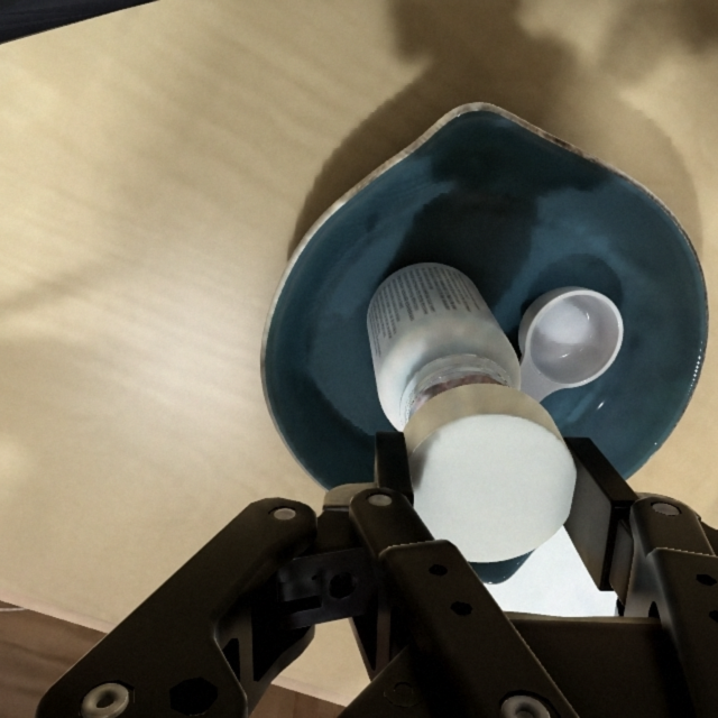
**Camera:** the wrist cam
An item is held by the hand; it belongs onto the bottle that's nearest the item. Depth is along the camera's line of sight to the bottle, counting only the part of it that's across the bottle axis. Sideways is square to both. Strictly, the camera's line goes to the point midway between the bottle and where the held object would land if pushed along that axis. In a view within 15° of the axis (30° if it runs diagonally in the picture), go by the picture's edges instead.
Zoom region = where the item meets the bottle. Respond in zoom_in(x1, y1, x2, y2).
zoom_in(320, 210, 670, 560)
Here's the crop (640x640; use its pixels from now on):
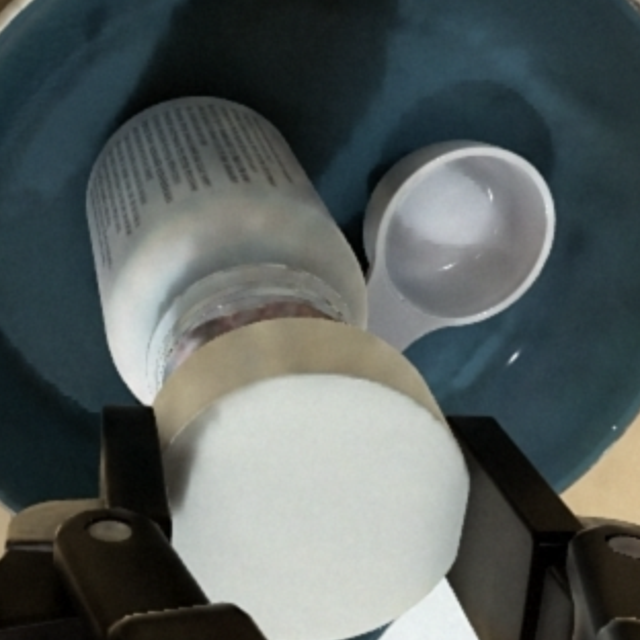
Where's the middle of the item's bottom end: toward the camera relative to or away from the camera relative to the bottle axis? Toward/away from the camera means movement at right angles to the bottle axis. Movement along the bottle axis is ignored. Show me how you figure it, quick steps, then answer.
Leading end at [289, 451], bottle at [267, 394]
Gap along the axis ≈ 28.0 mm
Pushed straight on, it lands at [252, 352]
Its miss has a component of 44.5 px toward the camera
Scale that way ≈ 4.86 px/mm
Offset = 44.5 / 4.86 = 9.2 mm
=> toward
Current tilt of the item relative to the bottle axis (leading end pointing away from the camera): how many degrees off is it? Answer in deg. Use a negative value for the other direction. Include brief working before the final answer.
If it were straight, the item would be seen about 39° from end-on
It's seen about 32° from end-on
Its rear end leans 39 - 32 = 7° toward the camera, so its leading end points away from the camera
=> 7
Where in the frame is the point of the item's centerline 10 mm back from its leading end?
[300, 489]
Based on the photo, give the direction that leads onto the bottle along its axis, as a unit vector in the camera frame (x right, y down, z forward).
[-0.06, -0.46, 0.89]
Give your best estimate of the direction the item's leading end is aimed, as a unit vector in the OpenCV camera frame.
[0.02, -0.38, 0.92]
